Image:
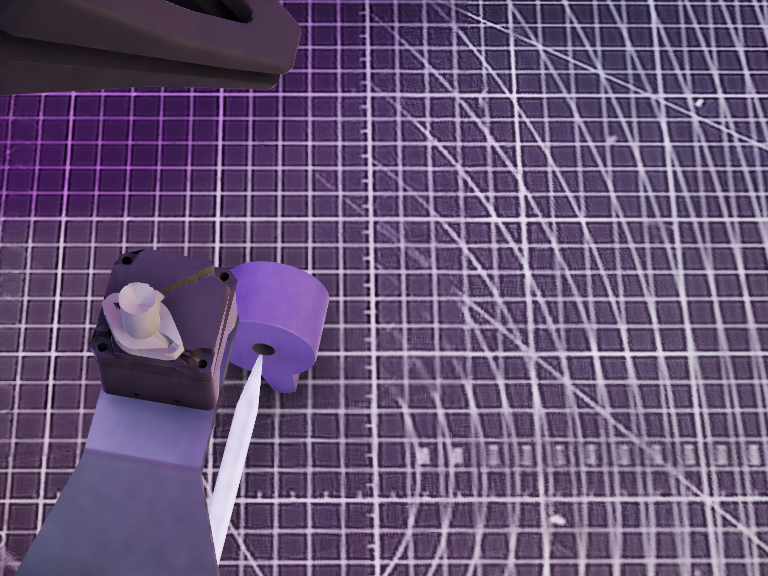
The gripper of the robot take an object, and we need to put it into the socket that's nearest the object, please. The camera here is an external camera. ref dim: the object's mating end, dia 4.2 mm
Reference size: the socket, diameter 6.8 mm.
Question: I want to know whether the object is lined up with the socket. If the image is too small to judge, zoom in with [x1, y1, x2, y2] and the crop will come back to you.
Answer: [200, 300, 330, 430]
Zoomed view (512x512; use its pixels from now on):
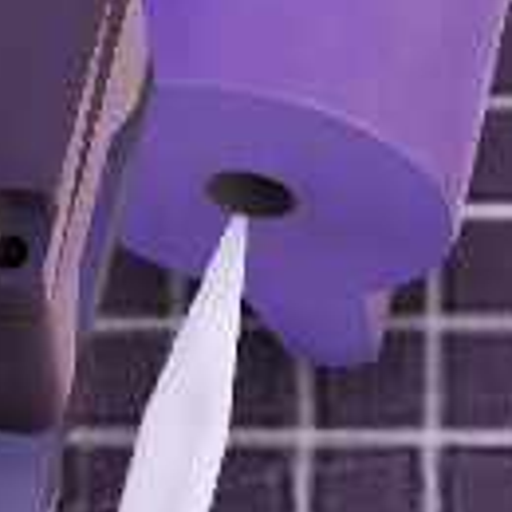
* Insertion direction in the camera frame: [0.17, -0.84, 0.51]
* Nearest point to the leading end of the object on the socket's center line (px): (242, 229)
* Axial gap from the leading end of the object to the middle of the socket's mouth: 3.0 mm
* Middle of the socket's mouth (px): (250, 194)
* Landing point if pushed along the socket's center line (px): (247, 184)
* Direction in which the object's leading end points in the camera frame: [0.17, -0.78, 0.60]
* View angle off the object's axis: 55.6°
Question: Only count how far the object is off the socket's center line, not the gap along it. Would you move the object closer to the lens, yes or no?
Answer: No
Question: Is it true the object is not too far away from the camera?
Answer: Yes
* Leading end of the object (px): (239, 218)
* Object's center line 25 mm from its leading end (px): (169, 492)
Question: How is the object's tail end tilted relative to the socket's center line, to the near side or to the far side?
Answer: Near side
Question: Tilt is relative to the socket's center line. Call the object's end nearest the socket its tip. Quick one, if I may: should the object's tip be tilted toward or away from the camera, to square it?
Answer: Toward
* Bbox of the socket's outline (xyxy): [207, 171, 293, 217]
